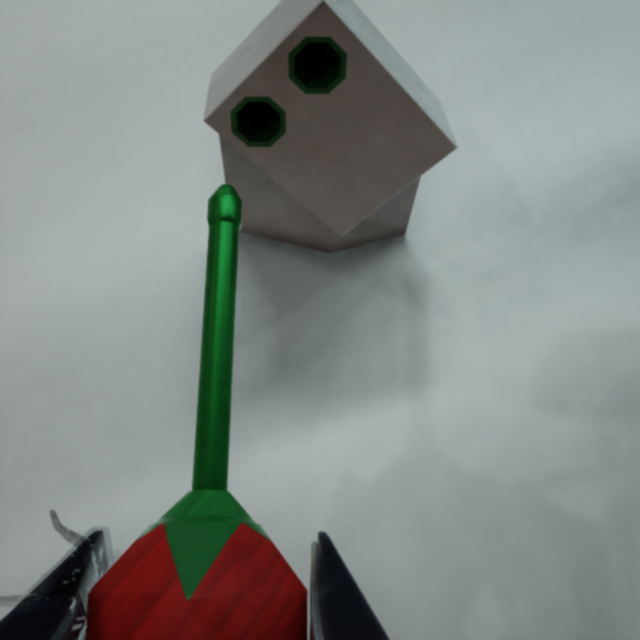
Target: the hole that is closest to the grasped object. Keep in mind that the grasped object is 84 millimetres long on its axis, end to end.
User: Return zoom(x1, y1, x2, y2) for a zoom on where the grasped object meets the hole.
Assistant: zoom(50, 50, 430, 430)
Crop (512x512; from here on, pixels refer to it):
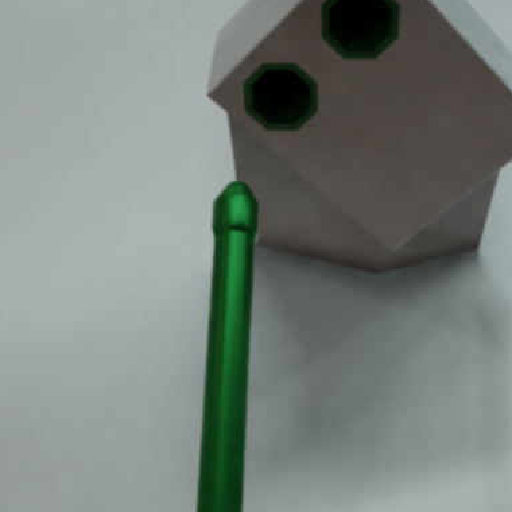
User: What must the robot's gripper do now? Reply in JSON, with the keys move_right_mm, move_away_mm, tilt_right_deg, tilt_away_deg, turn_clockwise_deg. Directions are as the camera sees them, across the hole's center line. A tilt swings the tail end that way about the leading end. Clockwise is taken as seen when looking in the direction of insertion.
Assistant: {"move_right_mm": 5.3, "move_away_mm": 0.4, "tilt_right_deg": -2, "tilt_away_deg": -24, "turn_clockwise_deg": 0}
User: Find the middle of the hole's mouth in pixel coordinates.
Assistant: (280, 97)
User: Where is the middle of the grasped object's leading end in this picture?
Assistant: (237, 184)
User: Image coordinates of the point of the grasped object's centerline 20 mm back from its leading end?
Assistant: (230, 317)
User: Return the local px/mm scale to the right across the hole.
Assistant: 6.3
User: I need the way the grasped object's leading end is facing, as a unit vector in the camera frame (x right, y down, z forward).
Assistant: [-0.01, -0.93, 0.36]
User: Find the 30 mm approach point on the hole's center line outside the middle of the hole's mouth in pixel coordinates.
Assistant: (275, 205)
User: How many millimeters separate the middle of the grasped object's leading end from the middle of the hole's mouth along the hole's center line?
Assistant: 27 mm
